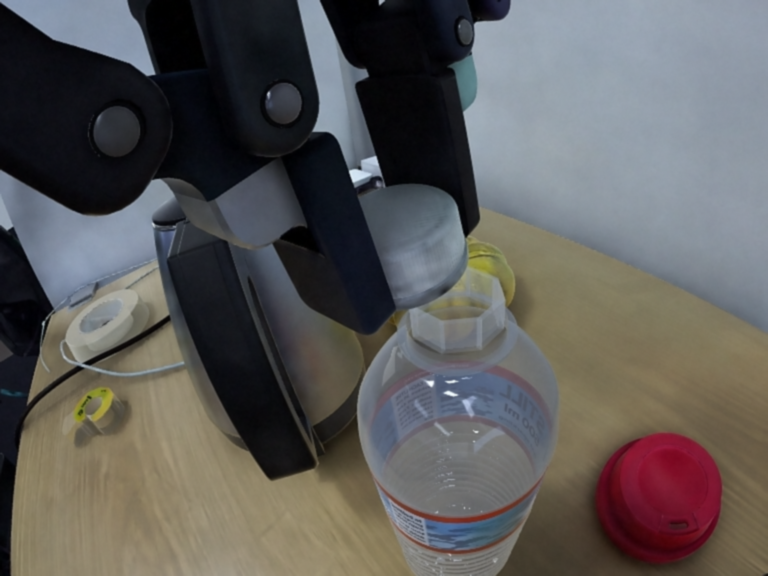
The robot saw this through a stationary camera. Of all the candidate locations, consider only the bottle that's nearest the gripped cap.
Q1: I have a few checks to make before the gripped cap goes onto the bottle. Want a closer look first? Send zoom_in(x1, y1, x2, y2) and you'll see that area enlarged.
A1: zoom_in(200, 90, 510, 400)
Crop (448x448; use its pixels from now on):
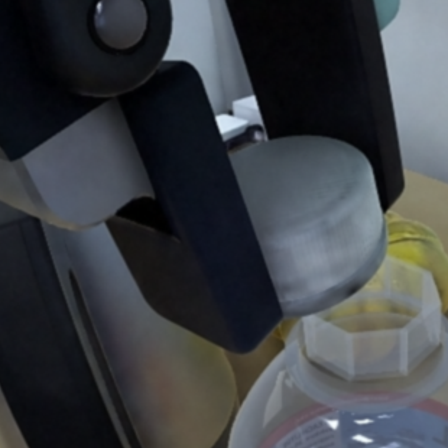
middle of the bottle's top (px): [369, 293]
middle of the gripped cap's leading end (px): [292, 250]
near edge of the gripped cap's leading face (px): [295, 319]
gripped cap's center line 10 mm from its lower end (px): [276, 196]
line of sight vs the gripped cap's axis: 52°
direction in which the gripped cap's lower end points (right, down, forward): [0.26, 0.71, 0.65]
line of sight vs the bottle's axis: 54°
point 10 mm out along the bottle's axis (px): [366, 239]
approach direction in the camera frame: [0.15, 0.82, 0.56]
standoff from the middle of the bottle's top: 10.2 mm
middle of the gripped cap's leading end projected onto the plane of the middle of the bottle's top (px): [300, 304]
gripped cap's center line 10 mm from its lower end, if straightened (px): [284, 190]

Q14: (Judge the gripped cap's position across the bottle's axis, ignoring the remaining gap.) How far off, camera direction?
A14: 1.3 mm too close to the camera.

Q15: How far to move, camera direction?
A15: 1.3 mm away from the camera.

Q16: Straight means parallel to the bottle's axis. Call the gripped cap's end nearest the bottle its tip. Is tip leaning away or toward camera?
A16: away

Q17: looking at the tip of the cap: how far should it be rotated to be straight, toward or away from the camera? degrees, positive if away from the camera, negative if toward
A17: -8°
